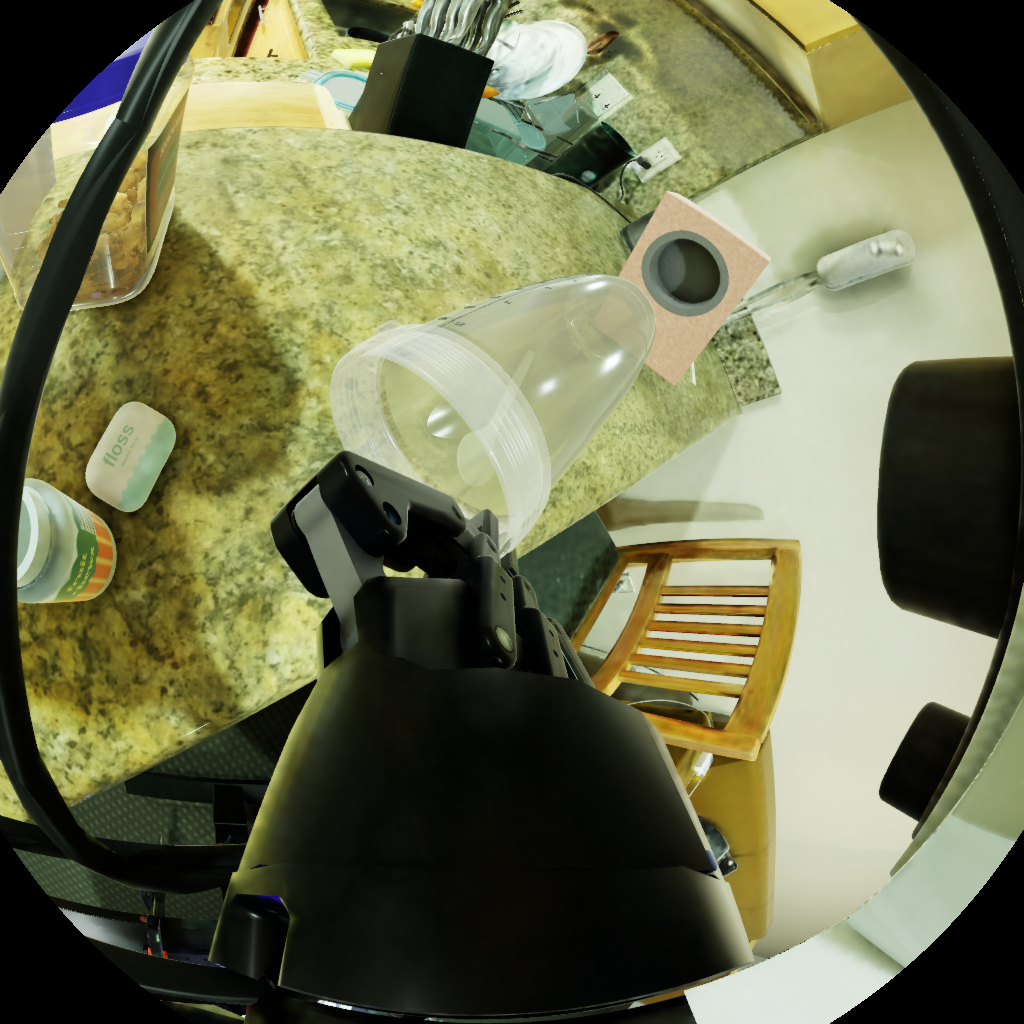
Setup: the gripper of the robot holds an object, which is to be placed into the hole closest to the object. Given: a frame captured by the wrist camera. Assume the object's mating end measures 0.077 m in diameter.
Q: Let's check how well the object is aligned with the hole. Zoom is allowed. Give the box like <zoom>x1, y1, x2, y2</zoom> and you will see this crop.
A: <zoom>410, 130, 840, 560</zoom>
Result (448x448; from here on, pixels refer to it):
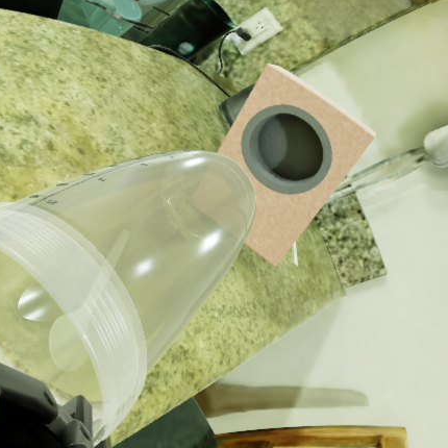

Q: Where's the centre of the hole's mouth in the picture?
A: (285, 150)

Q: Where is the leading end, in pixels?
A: (211, 197)

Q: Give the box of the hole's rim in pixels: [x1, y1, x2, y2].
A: [249, 113, 322, 186]

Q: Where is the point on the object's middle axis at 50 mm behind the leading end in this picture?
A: (176, 220)

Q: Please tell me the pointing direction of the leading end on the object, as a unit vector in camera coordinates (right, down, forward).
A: [0.58, -0.61, 0.54]

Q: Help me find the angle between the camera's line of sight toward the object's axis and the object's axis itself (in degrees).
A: 29 degrees

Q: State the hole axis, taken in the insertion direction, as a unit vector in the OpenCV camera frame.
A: [0.56, -0.60, 0.58]

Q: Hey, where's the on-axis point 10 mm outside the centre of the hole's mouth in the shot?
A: (283, 151)

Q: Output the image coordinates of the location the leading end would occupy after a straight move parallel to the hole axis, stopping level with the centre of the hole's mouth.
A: (278, 155)

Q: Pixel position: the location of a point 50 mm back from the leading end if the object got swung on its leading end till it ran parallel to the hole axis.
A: (178, 217)

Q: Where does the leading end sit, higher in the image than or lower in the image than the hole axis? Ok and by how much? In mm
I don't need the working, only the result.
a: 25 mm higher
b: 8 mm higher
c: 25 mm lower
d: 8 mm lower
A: d

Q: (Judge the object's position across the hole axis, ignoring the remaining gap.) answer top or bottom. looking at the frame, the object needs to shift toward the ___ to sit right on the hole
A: top

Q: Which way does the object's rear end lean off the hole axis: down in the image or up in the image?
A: Down

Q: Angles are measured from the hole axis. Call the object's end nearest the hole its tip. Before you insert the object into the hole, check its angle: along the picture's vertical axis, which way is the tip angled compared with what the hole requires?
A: Up

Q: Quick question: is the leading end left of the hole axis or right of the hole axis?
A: Left

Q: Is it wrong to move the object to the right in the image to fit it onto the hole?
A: No

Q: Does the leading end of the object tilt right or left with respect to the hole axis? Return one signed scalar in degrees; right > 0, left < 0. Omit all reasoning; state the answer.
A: 1
